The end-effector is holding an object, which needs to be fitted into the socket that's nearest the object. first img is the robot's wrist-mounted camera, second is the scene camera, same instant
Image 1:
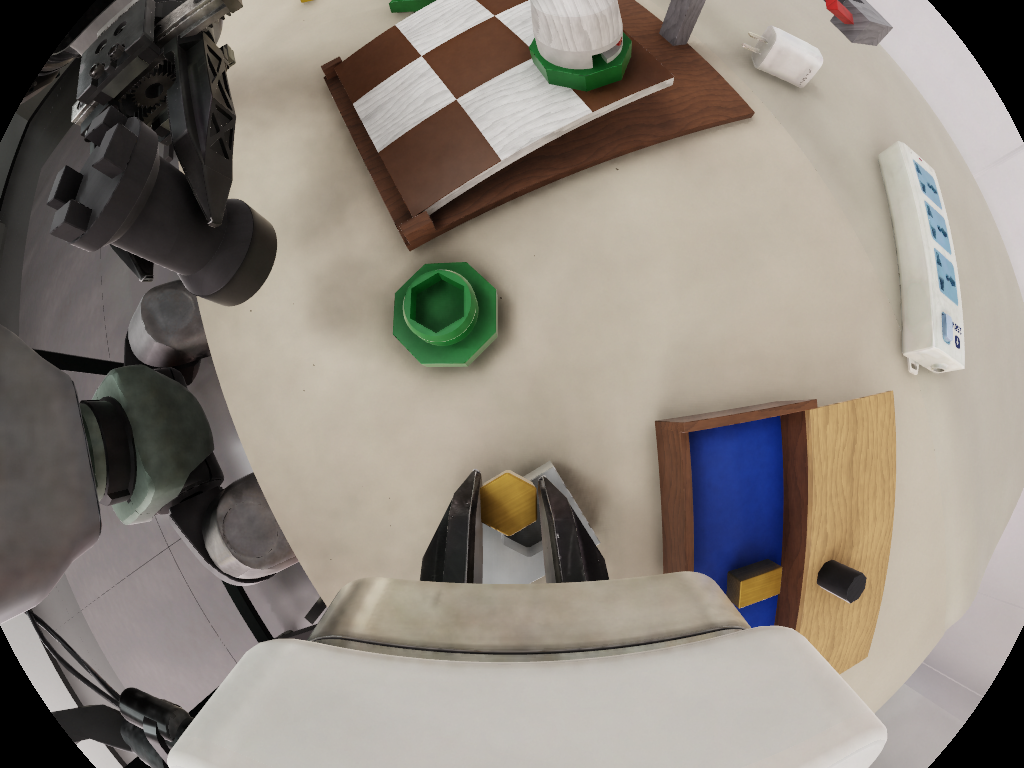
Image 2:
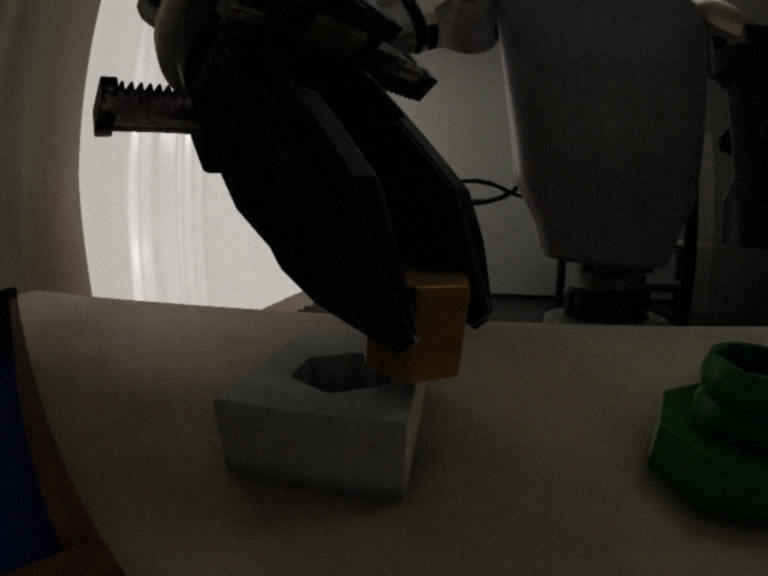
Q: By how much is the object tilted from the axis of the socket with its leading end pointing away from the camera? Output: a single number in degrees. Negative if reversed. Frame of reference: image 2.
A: +4.4
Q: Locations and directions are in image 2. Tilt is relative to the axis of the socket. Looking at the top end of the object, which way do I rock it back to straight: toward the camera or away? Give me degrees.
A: Away from the camera, 4.4°
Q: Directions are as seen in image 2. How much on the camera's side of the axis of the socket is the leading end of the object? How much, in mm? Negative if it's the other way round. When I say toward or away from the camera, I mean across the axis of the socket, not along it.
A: +3
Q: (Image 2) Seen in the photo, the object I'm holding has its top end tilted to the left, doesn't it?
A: No
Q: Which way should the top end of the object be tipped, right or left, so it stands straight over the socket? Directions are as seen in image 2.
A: It should be tipped left.
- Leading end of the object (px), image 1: (508, 497)
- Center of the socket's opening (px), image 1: (528, 528)
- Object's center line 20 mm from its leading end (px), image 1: (508, 504)
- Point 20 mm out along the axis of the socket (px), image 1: (530, 545)
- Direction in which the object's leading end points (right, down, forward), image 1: [0.00, 0.17, 0.99]
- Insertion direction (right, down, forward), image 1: [0.01, 0.07, 1.00]
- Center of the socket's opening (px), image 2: (344, 370)
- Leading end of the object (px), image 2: (413, 361)
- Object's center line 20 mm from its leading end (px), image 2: (421, 273)
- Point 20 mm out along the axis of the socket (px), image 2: (341, 286)
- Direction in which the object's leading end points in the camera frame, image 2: [-0.06, 0.97, 0.25]
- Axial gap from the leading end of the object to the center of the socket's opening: 3 mm
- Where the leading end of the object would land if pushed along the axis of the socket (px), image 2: (413, 375)
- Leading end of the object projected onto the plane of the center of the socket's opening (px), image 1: (508, 496)
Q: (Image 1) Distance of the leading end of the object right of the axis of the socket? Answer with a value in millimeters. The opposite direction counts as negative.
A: -8
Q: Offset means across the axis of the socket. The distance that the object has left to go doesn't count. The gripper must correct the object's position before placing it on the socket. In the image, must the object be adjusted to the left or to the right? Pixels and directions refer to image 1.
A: To the right
